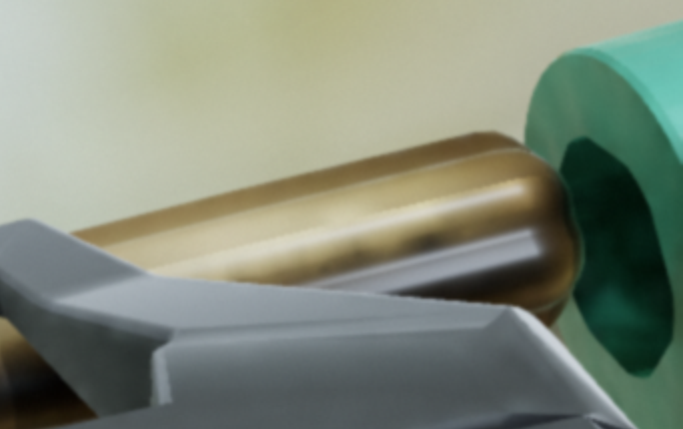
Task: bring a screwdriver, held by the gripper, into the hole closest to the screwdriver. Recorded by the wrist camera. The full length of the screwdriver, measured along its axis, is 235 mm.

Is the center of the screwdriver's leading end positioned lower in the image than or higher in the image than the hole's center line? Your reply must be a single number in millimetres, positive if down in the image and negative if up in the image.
-4.7
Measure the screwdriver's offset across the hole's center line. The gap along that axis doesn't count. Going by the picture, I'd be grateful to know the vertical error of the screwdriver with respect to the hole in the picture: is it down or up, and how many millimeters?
Up, 4.7 mm
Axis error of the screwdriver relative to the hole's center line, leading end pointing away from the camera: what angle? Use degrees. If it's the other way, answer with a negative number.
0
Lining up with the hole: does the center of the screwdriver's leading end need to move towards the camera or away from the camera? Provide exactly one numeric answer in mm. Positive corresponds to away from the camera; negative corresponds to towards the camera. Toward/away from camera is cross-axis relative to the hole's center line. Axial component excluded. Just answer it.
-2.2
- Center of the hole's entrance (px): [607, 257]
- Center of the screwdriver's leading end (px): [566, 219]
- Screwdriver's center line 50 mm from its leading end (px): [99, 334]
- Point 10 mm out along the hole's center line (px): [505, 282]
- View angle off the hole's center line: 69 degrees
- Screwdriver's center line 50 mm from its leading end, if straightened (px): [99, 335]
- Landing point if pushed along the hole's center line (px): [586, 214]
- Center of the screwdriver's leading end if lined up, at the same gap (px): [586, 262]
